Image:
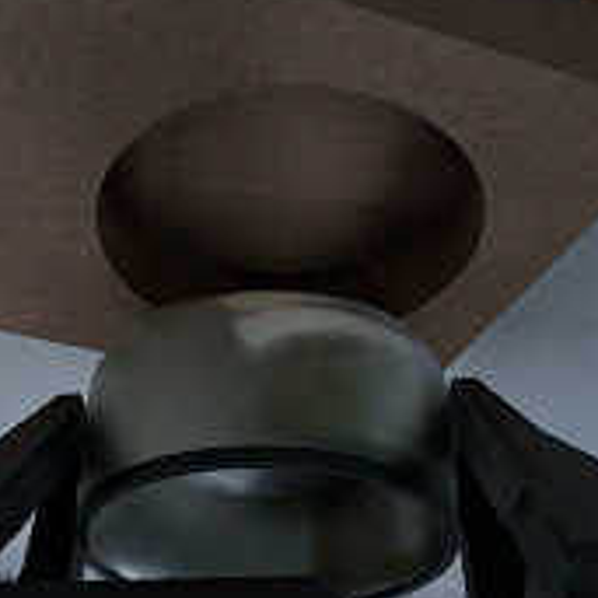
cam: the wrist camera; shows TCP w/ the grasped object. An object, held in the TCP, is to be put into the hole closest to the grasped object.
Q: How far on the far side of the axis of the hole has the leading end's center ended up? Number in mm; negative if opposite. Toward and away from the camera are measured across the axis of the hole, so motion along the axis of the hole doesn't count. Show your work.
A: Leading end at (267, 377), hole at (287, 234)
Gap along the axis ≈ 15.1 mm
Pushed straight in, it lands at (268, 316)
Its miss has a component of 81.5 px further from the camera
Scale that way ≈ 3.11 px/mm
Offset = 81.5 / 3.11 = 26.2 mm
Answer: 26.2
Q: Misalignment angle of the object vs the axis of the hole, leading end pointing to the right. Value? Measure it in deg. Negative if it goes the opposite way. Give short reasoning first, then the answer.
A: Leading end at (267, 377)
30 mm back along its center line: (265, 511)
If it were straight, that would be at (265, 512)
The difference has a component of 0.2 px to the left
At about 5.3 px/mm, that's 0.2 / 5.3 = 0.0 mm
Its tail end leans asin(0.0 / 30) = 0° that way
Answer: 0
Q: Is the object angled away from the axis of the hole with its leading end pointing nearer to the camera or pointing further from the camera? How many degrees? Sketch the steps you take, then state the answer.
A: If it were straight, the object would be seen about 58° from end-on
It's seen about 57° from end-on
Its tail end leans 58 - 57 = 1° nearer to the camera, so its leading end points further from the camera
Answer: 1° further
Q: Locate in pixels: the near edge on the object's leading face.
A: (266, 278)
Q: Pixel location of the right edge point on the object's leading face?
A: (426, 378)
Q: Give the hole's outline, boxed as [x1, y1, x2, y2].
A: [96, 84, 485, 341]
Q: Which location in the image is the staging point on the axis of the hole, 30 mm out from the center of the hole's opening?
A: (287, 370)
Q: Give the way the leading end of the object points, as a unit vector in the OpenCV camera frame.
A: [0.04, -0.88, 0.48]
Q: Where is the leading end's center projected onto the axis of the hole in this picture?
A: (287, 300)
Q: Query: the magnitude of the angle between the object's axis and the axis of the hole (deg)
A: 1
